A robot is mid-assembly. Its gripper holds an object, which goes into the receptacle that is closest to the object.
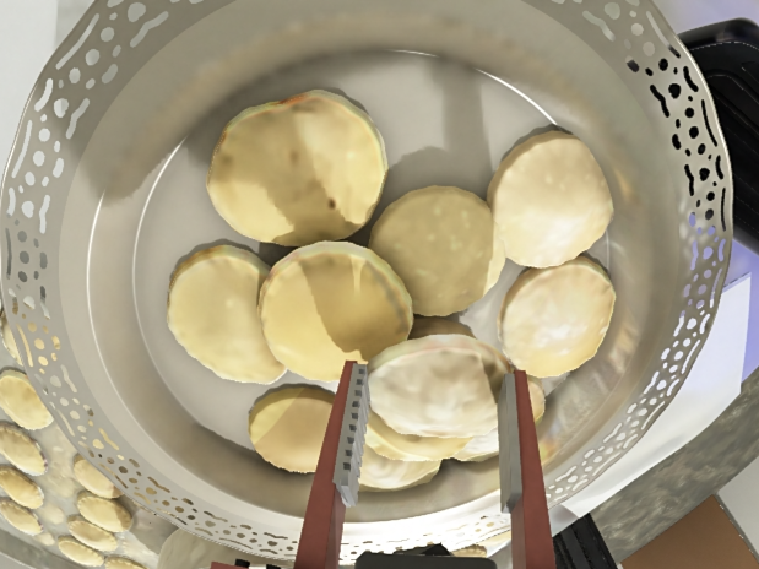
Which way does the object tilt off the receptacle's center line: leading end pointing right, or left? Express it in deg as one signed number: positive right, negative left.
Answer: 15
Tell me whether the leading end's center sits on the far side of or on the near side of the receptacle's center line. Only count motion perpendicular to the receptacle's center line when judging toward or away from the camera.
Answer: Far side
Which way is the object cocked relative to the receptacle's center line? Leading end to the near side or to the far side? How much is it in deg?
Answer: Near side, 10 degrees
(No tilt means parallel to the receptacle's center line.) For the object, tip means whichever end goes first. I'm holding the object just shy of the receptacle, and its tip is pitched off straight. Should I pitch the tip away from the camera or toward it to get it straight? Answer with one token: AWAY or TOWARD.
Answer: AWAY
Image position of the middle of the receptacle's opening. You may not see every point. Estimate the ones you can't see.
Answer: [381, 344]
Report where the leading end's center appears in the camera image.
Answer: [442, 391]
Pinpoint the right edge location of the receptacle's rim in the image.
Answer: [650, 279]
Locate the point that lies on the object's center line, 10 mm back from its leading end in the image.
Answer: [442, 415]
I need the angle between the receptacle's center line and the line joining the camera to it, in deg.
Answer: 35 degrees
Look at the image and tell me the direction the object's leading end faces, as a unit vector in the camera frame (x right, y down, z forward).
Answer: [0.00, -0.75, 0.66]
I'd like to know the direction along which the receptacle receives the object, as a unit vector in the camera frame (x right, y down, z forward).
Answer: [-0.23, -0.58, 0.78]
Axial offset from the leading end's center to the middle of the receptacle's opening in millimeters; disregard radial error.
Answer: 13.0 mm
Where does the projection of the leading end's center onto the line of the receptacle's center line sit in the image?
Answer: [385, 367]
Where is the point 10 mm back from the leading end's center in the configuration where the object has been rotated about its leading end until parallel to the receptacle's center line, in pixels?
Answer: [448, 411]
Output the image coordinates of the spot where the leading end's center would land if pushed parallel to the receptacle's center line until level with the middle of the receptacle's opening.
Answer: [435, 369]
